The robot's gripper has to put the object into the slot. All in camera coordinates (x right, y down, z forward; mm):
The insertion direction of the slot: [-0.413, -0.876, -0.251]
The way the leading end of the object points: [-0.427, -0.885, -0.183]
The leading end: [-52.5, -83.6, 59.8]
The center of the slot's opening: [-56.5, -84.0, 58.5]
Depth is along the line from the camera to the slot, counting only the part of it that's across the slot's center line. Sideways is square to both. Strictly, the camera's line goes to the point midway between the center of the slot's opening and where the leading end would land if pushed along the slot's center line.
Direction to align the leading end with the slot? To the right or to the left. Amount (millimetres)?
Left, 4 mm
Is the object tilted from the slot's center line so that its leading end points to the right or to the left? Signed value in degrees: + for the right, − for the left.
+0.2
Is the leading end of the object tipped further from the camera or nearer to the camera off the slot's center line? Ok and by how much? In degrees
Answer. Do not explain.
Further, 4.0°
